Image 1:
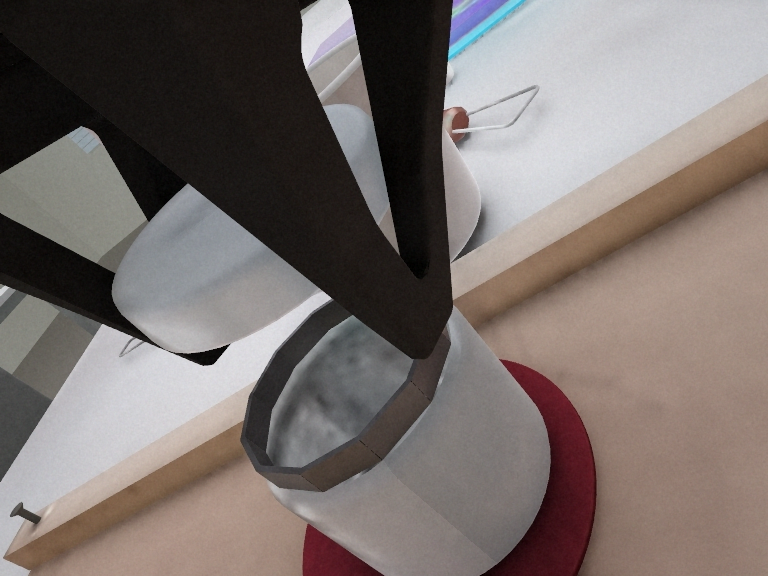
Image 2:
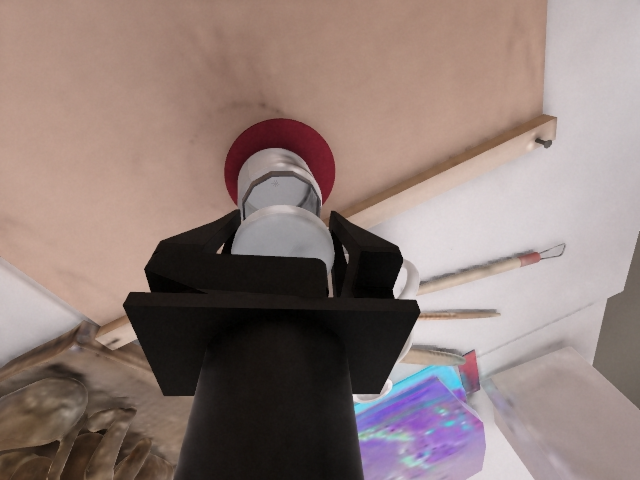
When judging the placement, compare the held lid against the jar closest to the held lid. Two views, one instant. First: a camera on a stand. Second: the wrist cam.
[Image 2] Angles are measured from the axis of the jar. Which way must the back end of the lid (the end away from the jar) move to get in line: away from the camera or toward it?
Away from the camera

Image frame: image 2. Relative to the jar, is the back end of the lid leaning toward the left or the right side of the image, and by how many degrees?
Toward the left side, 8 degrees

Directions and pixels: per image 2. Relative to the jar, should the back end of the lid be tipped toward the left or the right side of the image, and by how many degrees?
Toward the right side, 8 degrees

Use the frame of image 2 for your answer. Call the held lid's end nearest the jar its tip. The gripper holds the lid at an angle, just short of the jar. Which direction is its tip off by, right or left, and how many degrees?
Right, 8 degrees

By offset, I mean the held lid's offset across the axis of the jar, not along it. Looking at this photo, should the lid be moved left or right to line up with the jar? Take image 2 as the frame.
It should be moved right.

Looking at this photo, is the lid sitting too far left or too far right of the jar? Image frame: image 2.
It's sitting too far left.

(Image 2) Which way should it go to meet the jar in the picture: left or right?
Right

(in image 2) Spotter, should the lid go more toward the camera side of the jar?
Yes
